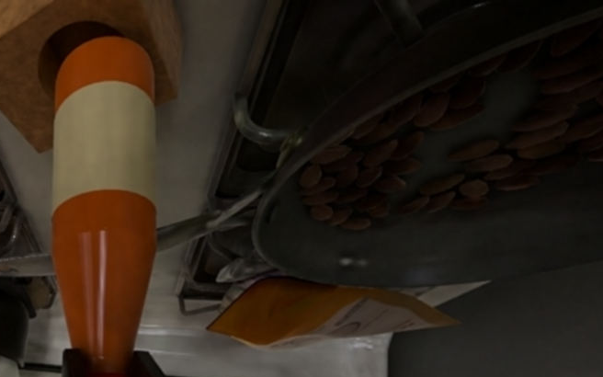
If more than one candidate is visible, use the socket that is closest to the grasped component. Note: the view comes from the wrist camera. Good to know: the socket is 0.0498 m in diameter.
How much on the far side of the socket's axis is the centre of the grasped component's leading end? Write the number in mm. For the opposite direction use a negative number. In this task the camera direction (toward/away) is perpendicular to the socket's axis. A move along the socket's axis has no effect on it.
-1.1
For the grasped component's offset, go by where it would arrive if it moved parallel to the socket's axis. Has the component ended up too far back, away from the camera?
No
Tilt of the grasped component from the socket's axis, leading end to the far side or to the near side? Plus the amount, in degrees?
1.6° to the near side
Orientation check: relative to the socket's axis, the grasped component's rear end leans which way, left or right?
right
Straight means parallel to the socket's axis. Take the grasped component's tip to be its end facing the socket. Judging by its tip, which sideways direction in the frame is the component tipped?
Left
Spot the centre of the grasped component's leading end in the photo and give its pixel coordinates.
(103, 79)
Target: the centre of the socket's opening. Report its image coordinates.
(86, 73)
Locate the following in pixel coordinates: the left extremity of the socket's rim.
(37, 68)
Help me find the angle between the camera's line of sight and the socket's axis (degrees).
42.7
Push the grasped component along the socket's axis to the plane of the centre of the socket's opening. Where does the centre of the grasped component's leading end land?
(104, 72)
